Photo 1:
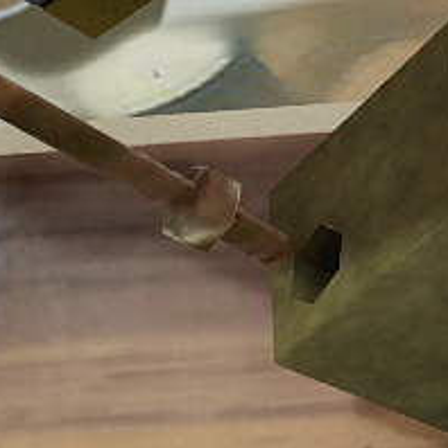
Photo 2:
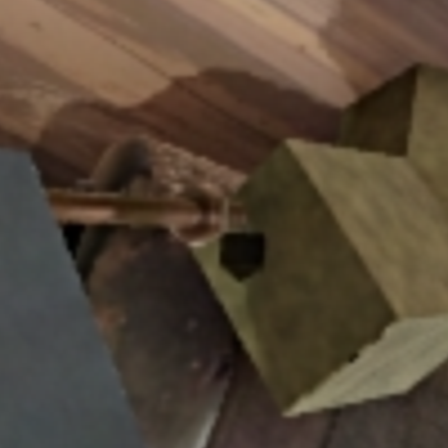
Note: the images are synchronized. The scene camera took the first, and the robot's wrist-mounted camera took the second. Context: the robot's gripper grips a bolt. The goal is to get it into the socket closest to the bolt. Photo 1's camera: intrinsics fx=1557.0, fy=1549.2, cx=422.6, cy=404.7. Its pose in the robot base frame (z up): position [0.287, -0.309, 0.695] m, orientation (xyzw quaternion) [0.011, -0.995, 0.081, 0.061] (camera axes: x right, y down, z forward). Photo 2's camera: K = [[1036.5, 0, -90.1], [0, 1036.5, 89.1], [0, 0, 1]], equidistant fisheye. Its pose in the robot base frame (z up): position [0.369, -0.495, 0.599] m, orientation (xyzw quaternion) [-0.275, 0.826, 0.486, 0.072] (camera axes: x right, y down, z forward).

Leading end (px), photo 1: [280, 252]
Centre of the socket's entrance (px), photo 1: [316, 263]
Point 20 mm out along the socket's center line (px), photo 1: [180, 202]
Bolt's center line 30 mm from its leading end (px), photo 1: [79, 140]
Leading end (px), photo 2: [237, 216]
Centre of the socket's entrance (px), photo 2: [242, 250]
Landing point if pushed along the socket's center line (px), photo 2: [244, 216]
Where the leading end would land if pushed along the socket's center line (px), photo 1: [293, 258]
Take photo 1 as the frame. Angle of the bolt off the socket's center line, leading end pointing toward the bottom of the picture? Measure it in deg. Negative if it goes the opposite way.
5
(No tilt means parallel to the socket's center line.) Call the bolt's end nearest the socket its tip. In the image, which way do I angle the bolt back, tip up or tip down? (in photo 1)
Tip up
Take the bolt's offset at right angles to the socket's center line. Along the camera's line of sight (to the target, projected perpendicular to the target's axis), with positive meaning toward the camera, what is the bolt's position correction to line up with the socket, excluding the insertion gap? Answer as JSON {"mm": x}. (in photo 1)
{"mm": 6}
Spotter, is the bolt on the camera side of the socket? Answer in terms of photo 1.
No
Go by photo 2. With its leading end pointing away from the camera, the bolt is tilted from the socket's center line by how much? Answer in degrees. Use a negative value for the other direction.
5
